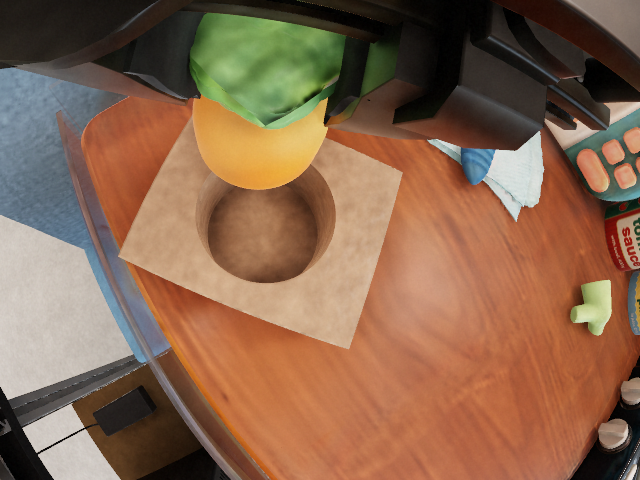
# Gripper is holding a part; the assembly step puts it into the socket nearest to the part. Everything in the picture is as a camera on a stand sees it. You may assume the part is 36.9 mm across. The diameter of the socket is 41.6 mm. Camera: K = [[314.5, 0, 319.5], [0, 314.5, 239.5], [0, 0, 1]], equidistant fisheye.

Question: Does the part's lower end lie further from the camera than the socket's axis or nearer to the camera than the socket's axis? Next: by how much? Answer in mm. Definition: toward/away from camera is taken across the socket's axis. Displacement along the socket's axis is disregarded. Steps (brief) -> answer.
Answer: Bottom at (258, 132), socket at (266, 211)
Gap along the axis ≈ 4.9 mm
Pushed straight in, it lands at (257, 140)
Its miss has a component of 69.5 px further from the camera
Scale that way ≈ 3.02 px/mm
Offset = 69.5 / 3.02 = 23.0 mm
Final answer: Further, 23.0 mm
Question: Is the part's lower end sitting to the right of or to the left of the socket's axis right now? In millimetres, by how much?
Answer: Left, 4.7 mm
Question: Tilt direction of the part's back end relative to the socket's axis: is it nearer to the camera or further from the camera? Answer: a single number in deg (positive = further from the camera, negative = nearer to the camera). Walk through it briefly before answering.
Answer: Bottom at (258, 132)
30 mm back along its center line: (268, 73)
If it were straight, that would be at (264, 64)
The difference has a component of 7.8 px nearer to the camera
At about 3.23 px/mm, that's 7.8 / 3.23 = 2.4 mm
Its back end leans asin(2.4 / 30) = 5° that way, so its bottom points further from the camera
Final answer: -5
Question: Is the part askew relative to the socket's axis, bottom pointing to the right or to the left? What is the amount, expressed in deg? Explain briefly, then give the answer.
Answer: Bottom at (258, 132)
30 mm back along its center line: (268, 73)
If it were straight, that would be at (264, 64)
The difference has a component of 4.9 px to the right
At about 4.56 px/mm, that's 4.9 / 4.56 = 1.1 mm
Its back end leans asin(1.1 / 30) = 2° that way, so its bottom points to the left
Final answer: Left, 2 deg
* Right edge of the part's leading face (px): (317, 140)
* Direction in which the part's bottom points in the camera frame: [-0.24, 0.12, 0.96]
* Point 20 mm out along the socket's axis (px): (270, 185)
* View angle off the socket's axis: 17 deg
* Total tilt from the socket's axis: 5 deg
